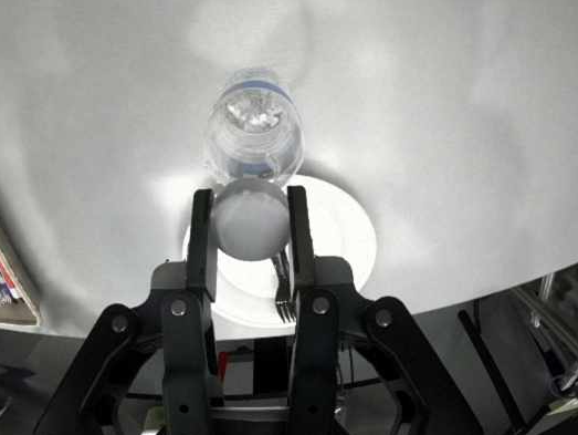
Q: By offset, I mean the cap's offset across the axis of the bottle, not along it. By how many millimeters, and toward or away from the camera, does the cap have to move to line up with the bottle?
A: 1.5 mm away from the camera.
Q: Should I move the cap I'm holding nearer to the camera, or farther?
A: I should move it farther.
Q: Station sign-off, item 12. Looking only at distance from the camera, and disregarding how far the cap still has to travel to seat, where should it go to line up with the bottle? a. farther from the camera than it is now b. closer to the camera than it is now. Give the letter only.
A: a
